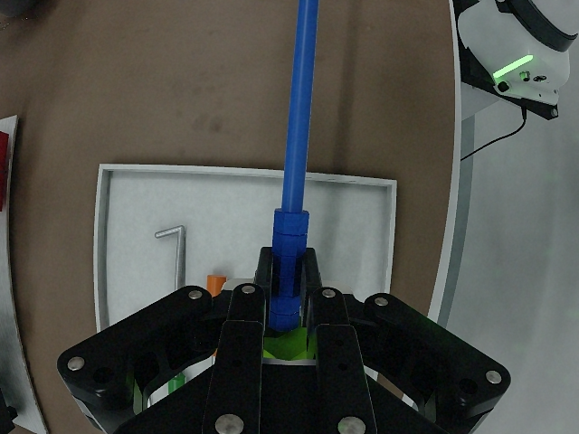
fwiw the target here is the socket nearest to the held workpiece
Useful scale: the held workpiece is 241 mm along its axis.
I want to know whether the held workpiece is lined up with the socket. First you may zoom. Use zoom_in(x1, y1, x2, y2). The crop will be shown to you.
zoom_in(190, 230, 320, 360)
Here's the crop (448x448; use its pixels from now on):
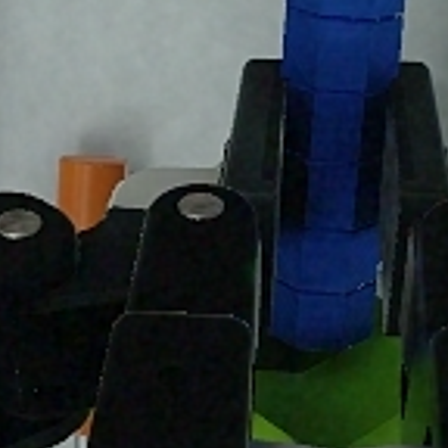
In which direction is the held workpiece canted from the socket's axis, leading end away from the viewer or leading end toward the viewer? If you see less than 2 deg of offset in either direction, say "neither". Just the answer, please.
toward
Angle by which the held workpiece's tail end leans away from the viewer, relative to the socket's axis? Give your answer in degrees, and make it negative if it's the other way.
4
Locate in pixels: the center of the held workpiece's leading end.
(317, 324)
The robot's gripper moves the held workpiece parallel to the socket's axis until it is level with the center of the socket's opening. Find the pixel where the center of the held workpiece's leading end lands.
(317, 331)
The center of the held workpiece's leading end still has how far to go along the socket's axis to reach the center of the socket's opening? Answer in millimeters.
1.3 mm
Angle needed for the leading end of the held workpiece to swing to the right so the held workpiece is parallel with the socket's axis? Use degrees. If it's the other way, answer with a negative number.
1
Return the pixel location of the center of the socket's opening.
(277, 334)
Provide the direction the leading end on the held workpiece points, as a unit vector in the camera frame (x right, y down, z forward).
[-0.08, 0.98, 0.17]
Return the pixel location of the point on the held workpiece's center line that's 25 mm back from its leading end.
(330, 175)
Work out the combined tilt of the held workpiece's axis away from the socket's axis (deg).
4
